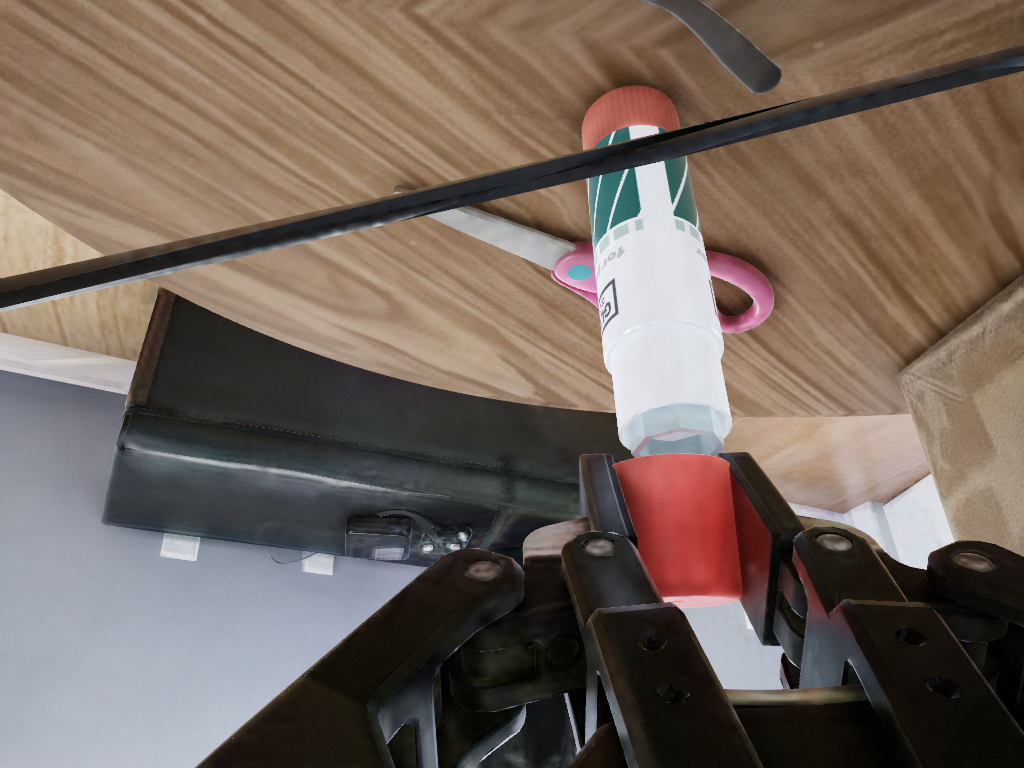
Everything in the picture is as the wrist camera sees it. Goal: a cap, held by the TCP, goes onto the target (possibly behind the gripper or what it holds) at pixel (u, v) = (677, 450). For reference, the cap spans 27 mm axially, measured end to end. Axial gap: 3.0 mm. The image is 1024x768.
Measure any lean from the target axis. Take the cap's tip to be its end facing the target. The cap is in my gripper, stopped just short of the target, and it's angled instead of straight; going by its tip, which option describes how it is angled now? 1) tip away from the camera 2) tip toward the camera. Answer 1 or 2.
2
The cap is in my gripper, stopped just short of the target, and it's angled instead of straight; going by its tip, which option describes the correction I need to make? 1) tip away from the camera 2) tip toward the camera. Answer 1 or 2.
1
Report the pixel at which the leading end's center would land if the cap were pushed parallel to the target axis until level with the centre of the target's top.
[663, 458]
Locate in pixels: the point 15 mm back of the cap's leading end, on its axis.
[672, 543]
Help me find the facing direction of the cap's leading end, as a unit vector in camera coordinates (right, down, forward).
[-0.02, -0.93, 0.36]
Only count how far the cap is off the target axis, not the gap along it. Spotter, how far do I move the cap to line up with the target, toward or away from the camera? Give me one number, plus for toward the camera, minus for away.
+3 mm
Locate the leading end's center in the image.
[665, 470]
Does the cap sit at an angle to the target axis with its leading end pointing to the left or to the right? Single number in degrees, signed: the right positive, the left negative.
2
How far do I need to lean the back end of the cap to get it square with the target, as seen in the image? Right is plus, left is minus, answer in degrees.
2°
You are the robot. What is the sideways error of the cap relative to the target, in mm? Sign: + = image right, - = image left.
-3 mm
